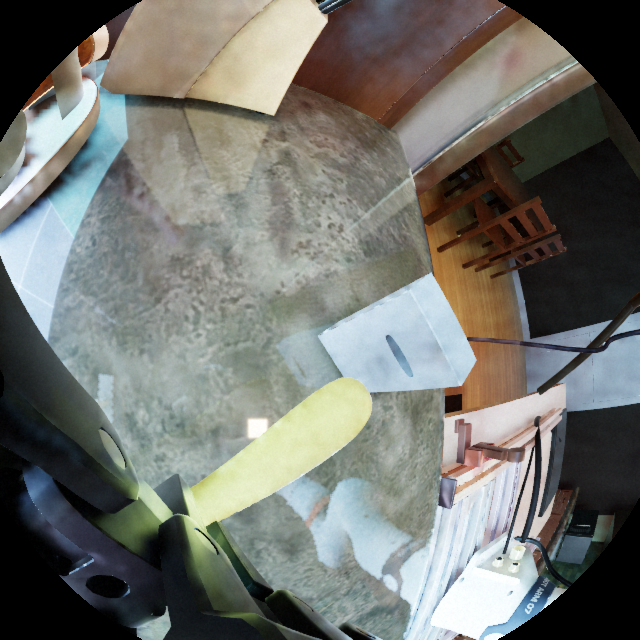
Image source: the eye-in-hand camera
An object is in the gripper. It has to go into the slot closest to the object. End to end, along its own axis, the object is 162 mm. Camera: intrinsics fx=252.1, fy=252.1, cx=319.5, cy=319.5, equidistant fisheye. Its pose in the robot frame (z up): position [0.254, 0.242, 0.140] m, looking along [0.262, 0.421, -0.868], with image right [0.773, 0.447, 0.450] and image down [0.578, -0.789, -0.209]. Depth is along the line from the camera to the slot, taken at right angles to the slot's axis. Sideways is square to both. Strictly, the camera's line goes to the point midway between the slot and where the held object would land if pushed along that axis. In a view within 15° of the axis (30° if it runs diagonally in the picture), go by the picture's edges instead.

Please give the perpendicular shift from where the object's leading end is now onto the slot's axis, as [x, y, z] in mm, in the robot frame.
[1.7, -0.8, -4.2]
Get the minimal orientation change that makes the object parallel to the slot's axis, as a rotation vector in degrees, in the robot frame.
[2, -1, 1]
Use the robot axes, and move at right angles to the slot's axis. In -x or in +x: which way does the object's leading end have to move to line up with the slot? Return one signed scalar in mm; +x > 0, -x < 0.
2
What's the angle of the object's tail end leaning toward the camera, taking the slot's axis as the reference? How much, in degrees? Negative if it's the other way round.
3
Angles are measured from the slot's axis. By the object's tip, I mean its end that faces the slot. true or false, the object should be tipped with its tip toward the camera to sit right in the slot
true
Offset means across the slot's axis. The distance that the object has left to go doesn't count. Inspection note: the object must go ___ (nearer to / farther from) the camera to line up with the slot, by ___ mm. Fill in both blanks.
Farther from, 5 mm
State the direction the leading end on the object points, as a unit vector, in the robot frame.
[0.45, 0.89, -0.04]
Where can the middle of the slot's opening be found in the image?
[399, 356]
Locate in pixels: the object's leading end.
[366, 389]
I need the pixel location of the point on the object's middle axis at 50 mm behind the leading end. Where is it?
[258, 477]
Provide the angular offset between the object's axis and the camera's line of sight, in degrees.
59 degrees
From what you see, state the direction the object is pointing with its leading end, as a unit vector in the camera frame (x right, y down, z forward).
[0.73, -0.44, 0.53]
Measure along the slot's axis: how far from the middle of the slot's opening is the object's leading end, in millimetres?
26 mm
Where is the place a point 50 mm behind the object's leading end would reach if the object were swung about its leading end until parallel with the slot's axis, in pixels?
[258, 477]
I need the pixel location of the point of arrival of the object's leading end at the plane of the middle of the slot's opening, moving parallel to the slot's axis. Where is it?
[404, 352]
